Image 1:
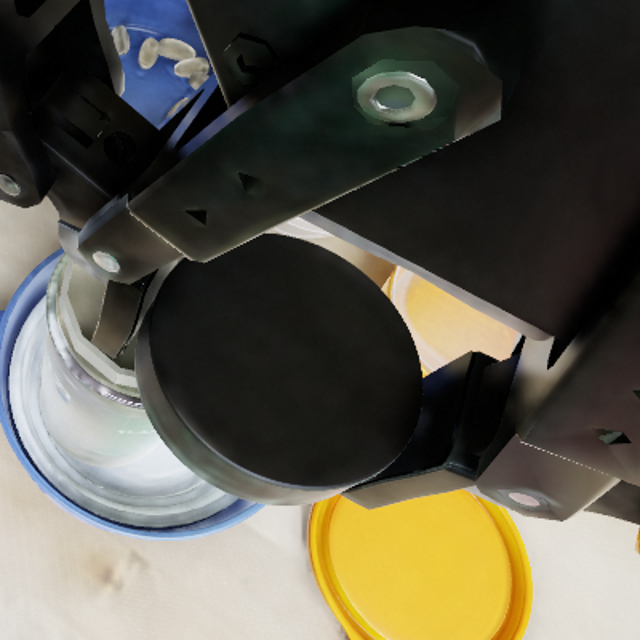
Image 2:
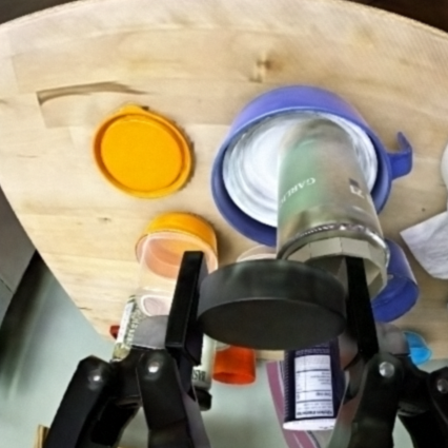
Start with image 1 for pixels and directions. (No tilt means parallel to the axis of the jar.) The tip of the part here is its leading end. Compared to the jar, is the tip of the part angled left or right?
Left.
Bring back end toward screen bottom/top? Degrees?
Toward screen bottom, 5°
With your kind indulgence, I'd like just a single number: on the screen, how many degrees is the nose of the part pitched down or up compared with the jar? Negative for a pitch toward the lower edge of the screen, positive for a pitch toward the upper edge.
-5°
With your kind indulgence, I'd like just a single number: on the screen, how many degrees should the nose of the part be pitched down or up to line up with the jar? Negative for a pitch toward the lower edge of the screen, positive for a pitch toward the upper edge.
+5°
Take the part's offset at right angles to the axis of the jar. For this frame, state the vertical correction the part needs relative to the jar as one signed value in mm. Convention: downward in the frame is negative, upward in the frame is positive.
+23.0 mm
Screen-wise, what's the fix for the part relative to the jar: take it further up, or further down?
Take it further up on the screen.
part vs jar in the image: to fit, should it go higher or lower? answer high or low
high
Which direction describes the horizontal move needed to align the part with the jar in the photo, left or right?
Left
